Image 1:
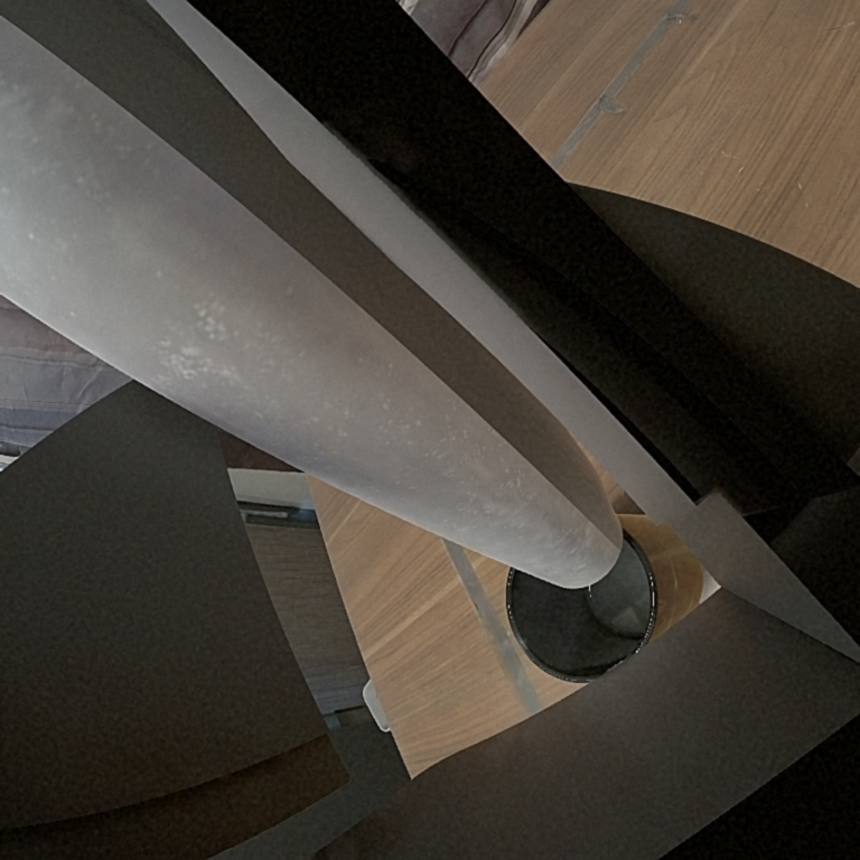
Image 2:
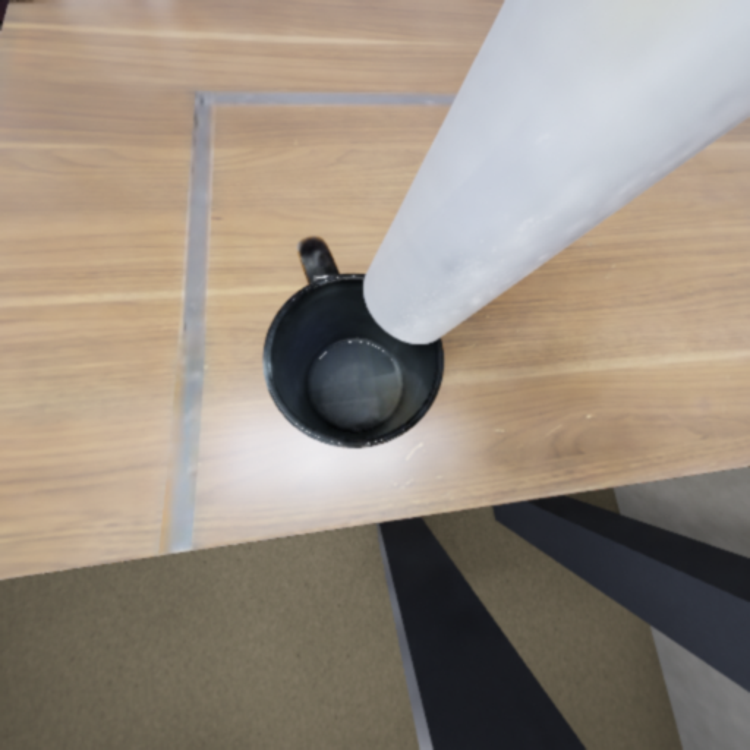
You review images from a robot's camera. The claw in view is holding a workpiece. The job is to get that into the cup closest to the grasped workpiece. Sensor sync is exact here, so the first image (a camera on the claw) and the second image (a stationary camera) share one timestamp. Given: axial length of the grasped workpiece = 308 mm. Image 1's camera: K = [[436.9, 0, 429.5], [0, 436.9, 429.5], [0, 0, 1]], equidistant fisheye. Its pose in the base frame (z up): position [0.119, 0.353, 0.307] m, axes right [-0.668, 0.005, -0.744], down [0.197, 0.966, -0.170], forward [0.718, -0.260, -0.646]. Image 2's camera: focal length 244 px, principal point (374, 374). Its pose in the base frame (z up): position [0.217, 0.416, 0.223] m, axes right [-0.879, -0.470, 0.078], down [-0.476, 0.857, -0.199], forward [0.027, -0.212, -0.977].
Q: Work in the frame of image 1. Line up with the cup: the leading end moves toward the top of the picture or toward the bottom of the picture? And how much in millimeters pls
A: Down, 29.0 mm
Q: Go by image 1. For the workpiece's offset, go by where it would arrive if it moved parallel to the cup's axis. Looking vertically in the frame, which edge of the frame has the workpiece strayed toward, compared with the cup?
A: The top edge
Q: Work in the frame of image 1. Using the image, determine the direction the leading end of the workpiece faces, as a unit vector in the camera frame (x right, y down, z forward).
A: [0.57, 0.43, 0.70]
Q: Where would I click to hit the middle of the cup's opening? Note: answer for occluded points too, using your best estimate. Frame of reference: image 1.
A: (573, 600)
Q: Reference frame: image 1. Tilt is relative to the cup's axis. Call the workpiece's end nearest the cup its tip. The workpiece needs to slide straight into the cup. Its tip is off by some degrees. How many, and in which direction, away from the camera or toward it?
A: 14 degrees, away from the camera.
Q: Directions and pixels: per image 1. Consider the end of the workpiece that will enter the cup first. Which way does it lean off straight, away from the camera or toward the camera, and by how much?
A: Away from the camera, 14°
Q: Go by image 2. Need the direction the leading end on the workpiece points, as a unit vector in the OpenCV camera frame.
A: [-0.37, 0.30, 0.88]
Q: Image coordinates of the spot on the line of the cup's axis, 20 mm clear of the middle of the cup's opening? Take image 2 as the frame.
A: (356, 340)
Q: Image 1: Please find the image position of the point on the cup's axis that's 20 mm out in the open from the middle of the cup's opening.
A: (552, 606)
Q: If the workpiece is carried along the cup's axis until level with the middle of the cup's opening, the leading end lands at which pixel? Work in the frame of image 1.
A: (590, 540)
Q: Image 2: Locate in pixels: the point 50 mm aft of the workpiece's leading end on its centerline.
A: (493, 203)
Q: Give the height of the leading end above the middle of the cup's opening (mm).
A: 14.3 mm
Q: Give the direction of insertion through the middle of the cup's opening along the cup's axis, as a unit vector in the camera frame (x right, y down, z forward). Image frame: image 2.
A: [-0.08, 0.20, 0.98]
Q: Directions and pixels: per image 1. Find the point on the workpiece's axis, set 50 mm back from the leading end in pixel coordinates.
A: (539, 512)
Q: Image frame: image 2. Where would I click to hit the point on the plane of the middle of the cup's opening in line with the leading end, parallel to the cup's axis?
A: (402, 314)
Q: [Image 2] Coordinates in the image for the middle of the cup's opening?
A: (356, 353)
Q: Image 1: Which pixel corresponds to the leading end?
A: (577, 541)
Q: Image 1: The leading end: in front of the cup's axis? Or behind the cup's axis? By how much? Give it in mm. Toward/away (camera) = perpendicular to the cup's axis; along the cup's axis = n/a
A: In front, 15.2 mm
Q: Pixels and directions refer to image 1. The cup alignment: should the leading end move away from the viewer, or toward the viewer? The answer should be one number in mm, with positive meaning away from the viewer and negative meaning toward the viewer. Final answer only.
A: 15.2
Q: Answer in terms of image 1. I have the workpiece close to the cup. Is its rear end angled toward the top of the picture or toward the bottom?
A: Top
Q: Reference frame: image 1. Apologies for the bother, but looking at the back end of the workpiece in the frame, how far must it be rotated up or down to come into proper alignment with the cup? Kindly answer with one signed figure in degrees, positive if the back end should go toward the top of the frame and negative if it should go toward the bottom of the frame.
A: -12°
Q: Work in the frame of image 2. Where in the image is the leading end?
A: (408, 300)
